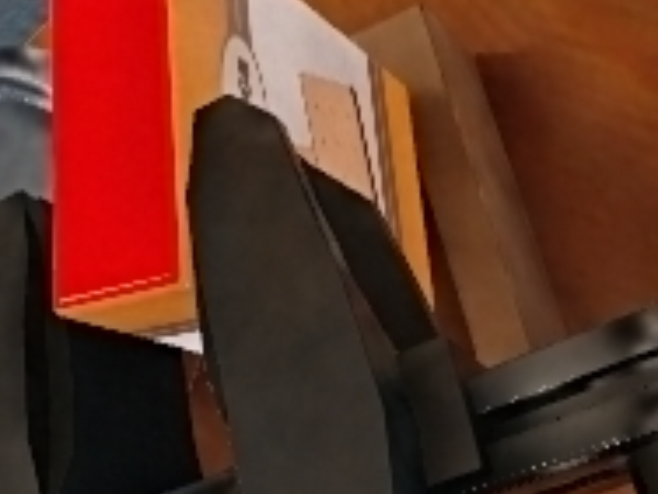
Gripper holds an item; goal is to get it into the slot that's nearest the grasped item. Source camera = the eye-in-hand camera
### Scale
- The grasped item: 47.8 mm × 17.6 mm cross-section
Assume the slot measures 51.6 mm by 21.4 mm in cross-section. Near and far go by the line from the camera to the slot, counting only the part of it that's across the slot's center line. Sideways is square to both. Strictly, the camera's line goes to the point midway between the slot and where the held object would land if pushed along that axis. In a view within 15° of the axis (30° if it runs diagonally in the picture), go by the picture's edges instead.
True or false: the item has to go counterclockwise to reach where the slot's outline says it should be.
True.

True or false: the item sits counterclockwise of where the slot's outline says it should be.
False.

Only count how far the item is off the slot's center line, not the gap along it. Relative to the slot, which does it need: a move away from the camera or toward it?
away
